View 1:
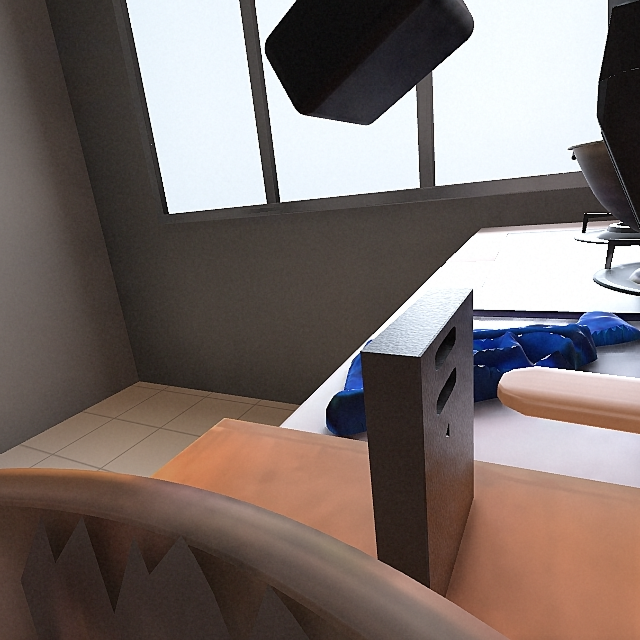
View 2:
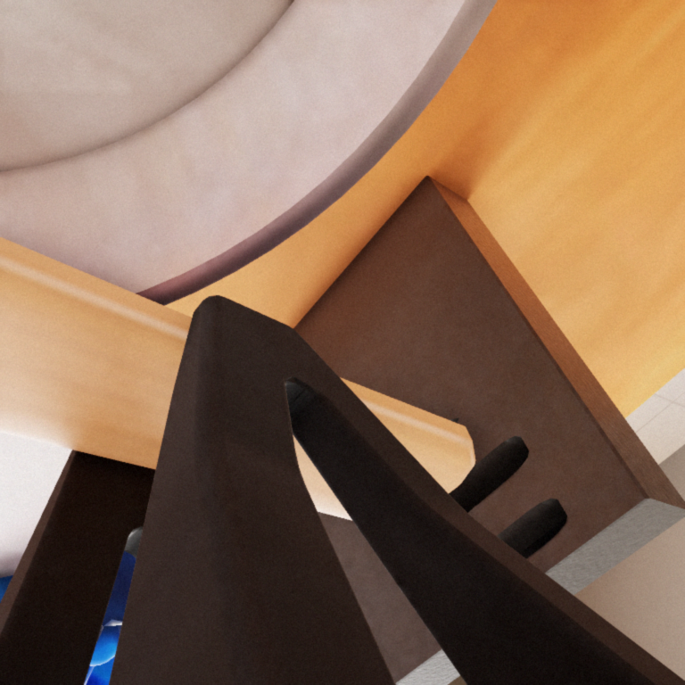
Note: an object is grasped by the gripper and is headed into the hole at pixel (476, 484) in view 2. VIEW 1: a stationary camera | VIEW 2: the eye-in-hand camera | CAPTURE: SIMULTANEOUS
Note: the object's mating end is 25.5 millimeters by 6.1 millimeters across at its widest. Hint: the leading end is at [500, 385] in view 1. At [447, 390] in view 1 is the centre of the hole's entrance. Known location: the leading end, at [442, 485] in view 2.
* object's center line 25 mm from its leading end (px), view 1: [605, 396]
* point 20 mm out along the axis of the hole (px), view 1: [517, 399]
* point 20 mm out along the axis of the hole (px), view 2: [407, 466]
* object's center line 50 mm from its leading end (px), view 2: [218, 422]
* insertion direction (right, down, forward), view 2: [0.73, 0.28, 0.62]
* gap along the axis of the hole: 15.7 mm
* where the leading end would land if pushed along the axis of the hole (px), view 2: [495, 498]
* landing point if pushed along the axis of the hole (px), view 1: [445, 378]

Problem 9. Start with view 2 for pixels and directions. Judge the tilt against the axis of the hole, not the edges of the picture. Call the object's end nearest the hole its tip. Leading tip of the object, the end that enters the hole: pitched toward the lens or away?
Away

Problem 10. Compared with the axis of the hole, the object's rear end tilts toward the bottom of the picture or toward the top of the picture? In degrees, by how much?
up, 1°

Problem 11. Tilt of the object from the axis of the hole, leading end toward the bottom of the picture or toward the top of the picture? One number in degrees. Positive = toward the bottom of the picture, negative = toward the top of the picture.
+1

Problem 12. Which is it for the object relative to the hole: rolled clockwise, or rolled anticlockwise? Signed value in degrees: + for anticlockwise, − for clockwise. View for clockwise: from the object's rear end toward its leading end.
-2

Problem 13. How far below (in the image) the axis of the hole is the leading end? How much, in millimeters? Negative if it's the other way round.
+1.8

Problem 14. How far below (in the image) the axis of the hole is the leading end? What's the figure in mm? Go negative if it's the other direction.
+1.8

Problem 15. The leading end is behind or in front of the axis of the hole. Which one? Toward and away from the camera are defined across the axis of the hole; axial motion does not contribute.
in front

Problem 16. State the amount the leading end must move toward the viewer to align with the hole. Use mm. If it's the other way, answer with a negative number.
-5.2
